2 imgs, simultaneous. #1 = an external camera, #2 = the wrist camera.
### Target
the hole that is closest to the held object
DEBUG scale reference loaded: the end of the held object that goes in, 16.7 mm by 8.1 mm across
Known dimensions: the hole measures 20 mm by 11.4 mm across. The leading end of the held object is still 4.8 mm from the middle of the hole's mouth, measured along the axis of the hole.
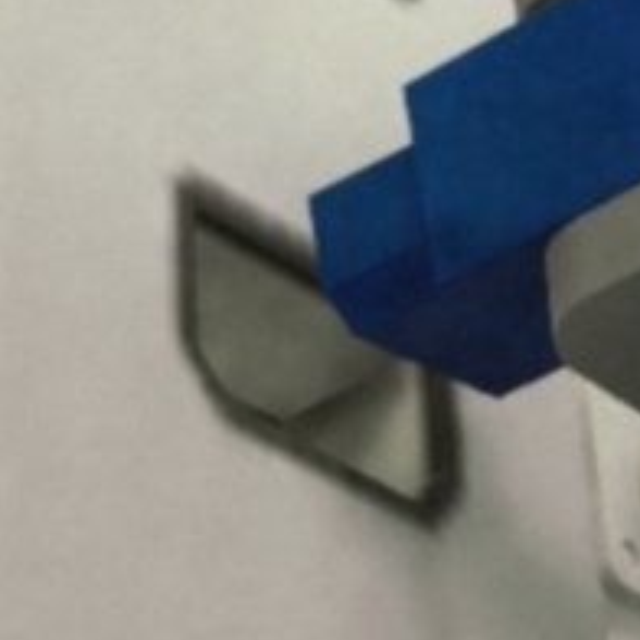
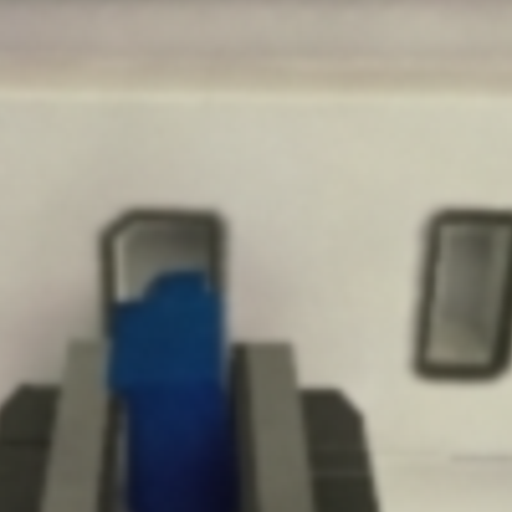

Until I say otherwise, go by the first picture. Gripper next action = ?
Turn the held object 7 degrees clockwise, as seen from its back end. Move the held object 3.2 mm toward the camera. Then slide it straight in.

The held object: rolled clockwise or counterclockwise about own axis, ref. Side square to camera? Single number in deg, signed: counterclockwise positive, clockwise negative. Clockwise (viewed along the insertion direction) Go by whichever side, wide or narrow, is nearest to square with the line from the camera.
-33

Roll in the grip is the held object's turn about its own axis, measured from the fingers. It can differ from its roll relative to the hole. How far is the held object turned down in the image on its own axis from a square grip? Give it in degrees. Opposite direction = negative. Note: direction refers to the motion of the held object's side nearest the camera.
7
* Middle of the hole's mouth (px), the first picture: (324, 363)
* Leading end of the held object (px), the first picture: (415, 305)
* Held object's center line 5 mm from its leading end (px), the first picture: (487, 268)
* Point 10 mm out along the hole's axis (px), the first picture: (467, 288)
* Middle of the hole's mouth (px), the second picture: (162, 295)
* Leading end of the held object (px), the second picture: (181, 332)
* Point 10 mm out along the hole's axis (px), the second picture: (160, 339)
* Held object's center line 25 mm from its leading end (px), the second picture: (176, 458)
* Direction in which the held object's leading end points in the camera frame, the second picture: [0.04, -0.61, 0.79]
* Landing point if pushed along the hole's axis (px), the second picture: (182, 311)
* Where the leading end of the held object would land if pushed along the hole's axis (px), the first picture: (348, 341)
